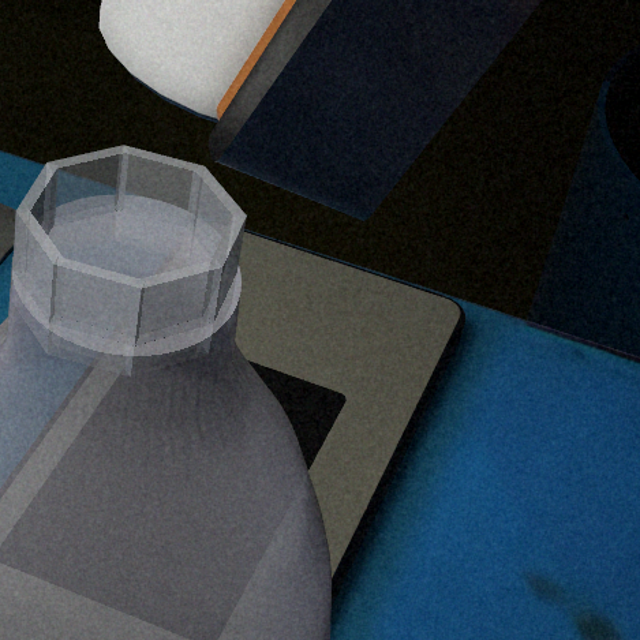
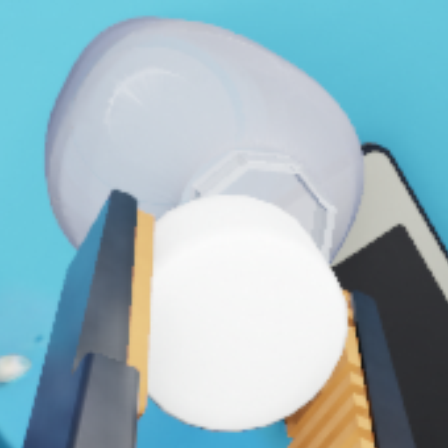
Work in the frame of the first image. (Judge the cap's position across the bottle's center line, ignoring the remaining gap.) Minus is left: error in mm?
10.1 mm

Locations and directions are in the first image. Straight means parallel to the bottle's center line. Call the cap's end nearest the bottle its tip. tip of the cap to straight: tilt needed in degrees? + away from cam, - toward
+5°

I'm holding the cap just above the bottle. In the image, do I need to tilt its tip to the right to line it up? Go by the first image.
Yes

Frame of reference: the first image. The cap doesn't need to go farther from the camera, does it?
Yes, it does.

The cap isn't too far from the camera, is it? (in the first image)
No, it isn't.

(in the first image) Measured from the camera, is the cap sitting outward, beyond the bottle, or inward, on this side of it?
Inward
